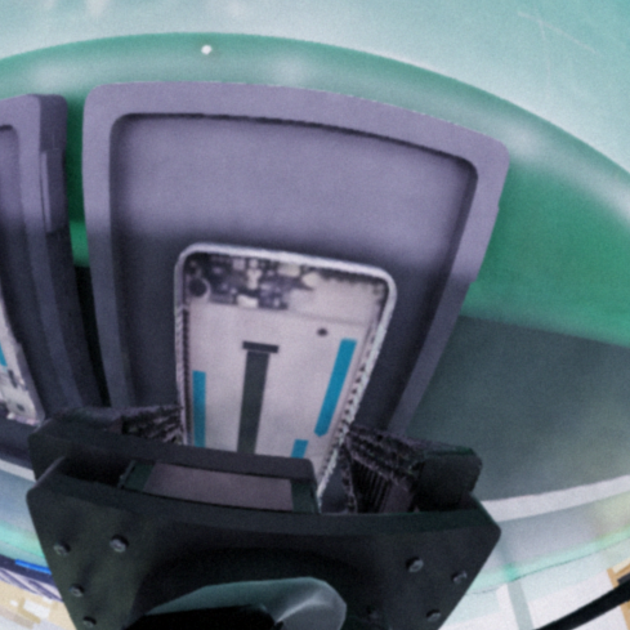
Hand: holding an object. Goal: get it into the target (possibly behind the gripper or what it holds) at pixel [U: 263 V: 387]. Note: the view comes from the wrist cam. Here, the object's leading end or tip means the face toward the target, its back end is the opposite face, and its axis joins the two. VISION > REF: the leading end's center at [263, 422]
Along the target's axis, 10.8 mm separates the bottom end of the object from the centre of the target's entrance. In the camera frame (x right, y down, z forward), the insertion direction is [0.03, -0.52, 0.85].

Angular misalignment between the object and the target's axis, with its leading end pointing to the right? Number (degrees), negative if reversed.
1

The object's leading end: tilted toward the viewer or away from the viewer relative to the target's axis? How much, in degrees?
0 deg

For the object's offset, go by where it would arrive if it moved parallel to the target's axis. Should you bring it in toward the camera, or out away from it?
In toward the camera

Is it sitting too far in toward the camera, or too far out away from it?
Too far out away from it

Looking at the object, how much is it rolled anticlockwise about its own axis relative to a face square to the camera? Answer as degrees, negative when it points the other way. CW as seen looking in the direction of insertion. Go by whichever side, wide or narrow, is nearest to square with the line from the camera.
-3

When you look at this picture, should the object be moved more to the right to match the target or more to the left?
left

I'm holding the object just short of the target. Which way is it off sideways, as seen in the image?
Right.

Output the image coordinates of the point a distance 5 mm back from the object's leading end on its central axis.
[262, 430]

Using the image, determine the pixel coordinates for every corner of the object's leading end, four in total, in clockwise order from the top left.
[181, 237], [398, 268], [308, 513], [189, 499]

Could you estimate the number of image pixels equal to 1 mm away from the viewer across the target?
1.6

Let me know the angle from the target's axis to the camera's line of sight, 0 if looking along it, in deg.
41 deg

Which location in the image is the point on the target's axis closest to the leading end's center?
[262, 403]
